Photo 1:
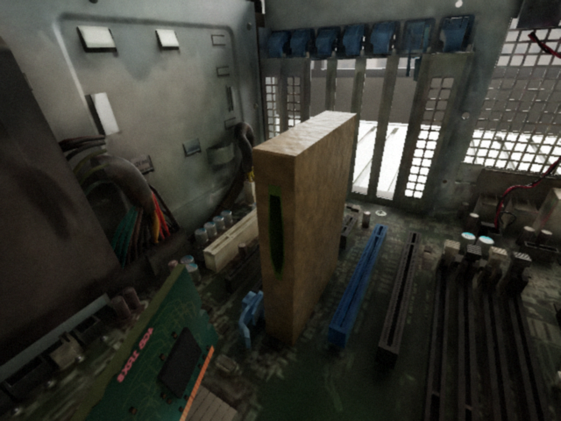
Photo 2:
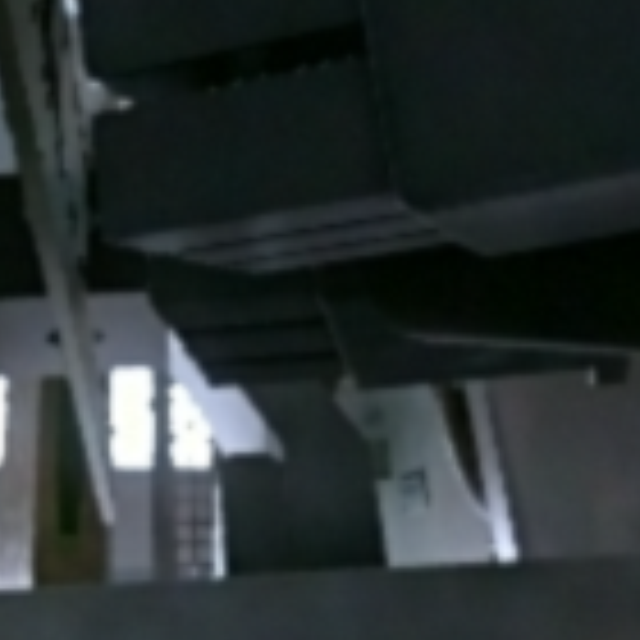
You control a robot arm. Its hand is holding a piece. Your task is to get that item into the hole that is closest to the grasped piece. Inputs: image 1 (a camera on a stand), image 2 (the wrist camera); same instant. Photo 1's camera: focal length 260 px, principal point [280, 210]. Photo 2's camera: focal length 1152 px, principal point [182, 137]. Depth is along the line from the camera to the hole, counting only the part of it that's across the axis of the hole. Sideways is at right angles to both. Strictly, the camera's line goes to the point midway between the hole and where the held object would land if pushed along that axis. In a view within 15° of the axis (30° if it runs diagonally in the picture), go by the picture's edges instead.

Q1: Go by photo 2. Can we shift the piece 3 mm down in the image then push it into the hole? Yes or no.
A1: No. That move goes the wrong way. Tilt the piece's back end 16 deg right and 7 deg down in the image, pivoting on its leading end. Shift the piece 3 mm up in the image. Then push it straight in.
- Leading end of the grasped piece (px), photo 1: [201, 306]
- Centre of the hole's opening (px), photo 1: [276, 238]
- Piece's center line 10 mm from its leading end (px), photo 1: [179, 350]
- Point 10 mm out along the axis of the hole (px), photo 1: [259, 256]
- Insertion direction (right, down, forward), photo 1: [0.50, -0.47, 0.73]
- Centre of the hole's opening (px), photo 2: [70, 447]
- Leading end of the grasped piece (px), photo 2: [110, 429]
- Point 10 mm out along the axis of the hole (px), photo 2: [80, 437]
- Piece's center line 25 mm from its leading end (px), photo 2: [100, 375]
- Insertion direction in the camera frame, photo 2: [-0.27, 0.41, 0.87]
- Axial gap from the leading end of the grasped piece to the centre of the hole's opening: 33 mm
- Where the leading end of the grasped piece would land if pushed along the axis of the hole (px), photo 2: [72, 462]
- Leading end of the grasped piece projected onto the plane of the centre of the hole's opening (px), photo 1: [275, 231]
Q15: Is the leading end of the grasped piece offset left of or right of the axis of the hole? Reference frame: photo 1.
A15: Left
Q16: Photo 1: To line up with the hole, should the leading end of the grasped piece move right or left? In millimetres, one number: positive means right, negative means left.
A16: 2
